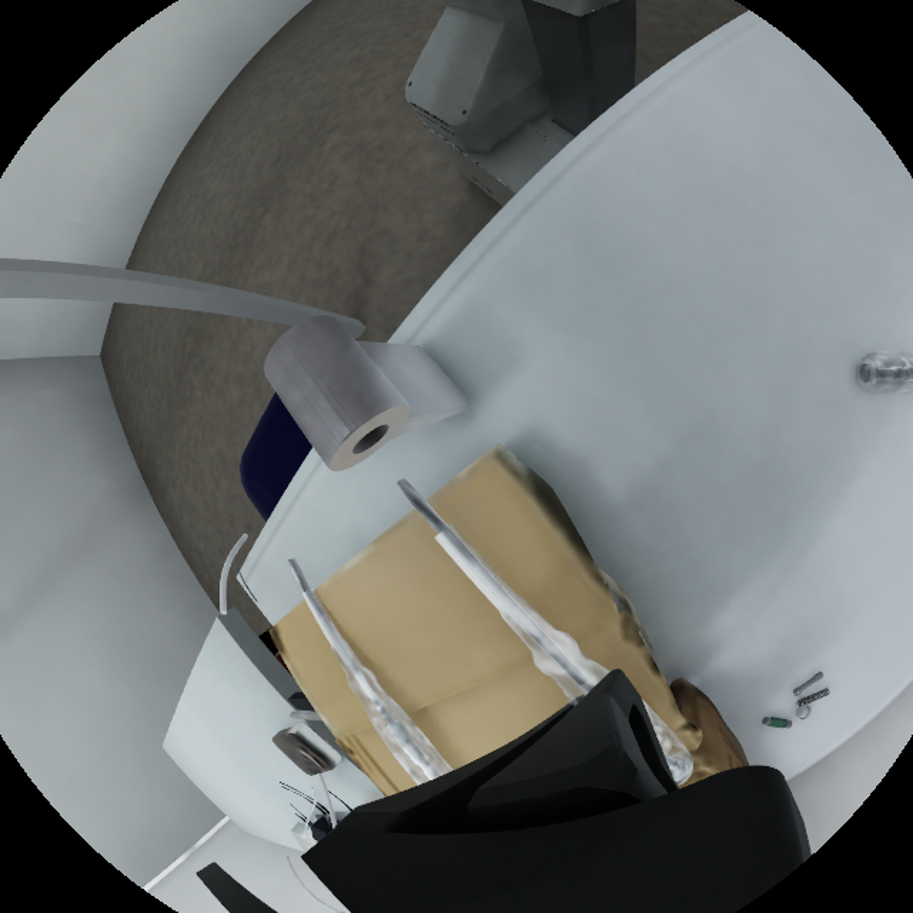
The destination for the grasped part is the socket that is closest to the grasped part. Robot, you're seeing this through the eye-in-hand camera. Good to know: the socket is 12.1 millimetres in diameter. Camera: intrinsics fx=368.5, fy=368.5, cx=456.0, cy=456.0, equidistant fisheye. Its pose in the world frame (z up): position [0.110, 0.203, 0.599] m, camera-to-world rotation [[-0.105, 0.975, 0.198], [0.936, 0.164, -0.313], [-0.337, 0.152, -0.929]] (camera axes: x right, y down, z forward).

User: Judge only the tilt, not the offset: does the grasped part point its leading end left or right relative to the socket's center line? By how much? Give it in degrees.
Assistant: 1° left
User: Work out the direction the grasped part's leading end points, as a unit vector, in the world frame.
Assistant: [-0.64, -0.76, 0.02]
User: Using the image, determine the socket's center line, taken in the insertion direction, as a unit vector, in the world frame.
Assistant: [-0.66, -0.75, 0.00]
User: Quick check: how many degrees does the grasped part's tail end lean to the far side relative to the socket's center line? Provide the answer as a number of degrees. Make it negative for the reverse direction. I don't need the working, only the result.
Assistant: 1
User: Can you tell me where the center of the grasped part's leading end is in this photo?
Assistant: (400, 480)
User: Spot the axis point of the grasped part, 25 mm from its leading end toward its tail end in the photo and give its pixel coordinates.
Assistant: (464, 553)
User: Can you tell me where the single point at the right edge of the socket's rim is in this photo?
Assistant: (388, 425)
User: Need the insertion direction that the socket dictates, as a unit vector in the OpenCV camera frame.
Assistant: [-0.64, -0.76, 0.11]
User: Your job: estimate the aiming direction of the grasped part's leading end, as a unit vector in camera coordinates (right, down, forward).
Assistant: [-0.66, -0.75, 0.09]
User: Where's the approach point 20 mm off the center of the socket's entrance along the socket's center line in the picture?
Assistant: (417, 498)
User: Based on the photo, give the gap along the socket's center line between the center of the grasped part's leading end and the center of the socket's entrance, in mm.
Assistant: 13.6
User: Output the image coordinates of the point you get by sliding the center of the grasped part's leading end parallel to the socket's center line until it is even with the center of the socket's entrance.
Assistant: (369, 440)
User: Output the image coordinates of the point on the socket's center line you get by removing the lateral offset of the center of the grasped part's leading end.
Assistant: (402, 479)
